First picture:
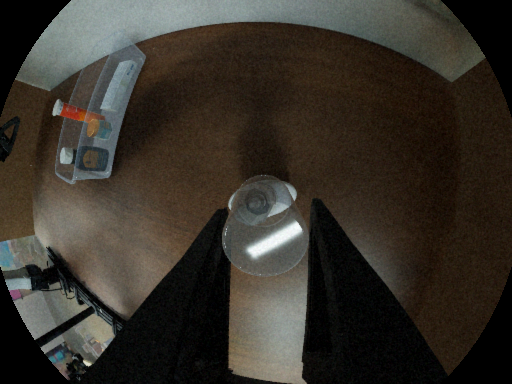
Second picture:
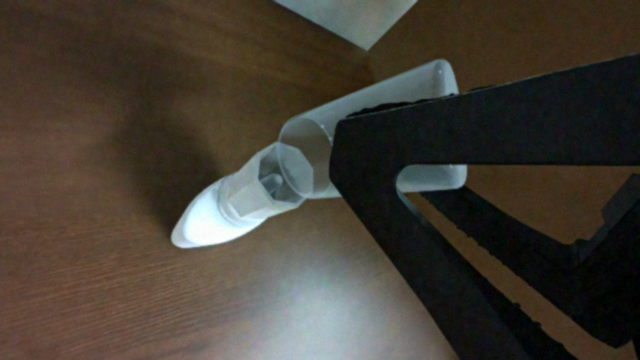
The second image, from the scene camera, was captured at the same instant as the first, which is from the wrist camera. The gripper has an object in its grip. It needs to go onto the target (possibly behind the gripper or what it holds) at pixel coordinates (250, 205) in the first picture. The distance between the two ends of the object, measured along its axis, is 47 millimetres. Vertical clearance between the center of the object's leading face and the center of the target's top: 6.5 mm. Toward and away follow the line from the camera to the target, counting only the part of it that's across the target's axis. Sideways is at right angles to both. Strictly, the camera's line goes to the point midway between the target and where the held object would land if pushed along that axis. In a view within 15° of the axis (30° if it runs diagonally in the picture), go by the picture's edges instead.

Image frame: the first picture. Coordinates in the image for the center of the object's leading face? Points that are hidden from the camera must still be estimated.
(263, 202)
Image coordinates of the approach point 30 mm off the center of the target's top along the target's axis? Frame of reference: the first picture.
(238, 212)
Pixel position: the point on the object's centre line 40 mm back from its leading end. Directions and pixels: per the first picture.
(265, 235)
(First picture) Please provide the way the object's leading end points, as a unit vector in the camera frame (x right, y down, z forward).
[0.02, -0.25, 0.97]
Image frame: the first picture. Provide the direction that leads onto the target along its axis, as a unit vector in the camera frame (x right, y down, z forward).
[0.16, -0.03, 0.99]
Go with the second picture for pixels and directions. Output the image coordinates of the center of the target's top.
(286, 173)
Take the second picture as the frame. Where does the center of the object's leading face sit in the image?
(310, 156)
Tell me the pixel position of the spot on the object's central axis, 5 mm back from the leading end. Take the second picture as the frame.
(320, 154)
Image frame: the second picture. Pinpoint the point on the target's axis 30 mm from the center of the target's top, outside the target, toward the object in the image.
(341, 140)
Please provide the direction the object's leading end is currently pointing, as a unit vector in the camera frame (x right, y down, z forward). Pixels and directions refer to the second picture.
[-0.75, 0.09, 0.65]
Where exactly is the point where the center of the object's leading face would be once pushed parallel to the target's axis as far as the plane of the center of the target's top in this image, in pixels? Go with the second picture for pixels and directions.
(301, 162)
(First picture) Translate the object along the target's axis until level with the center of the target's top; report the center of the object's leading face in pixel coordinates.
(264, 201)
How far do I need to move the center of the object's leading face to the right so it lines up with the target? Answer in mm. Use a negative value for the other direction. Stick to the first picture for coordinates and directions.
-9
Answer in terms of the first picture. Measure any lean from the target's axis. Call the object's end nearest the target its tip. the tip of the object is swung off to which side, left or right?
left
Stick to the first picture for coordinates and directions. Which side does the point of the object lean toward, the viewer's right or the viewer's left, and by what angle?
The viewer's left, 7°
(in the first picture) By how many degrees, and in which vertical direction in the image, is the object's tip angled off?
13° up
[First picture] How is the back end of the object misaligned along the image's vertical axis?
Tilted down
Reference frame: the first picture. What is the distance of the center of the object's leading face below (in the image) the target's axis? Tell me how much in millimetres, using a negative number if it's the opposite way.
-3
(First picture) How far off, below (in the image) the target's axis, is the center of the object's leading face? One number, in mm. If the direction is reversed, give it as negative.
-3
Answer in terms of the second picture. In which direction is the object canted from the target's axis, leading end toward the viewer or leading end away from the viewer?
toward
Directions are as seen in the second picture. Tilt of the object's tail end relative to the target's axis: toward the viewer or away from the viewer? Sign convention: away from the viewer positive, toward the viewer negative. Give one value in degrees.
4
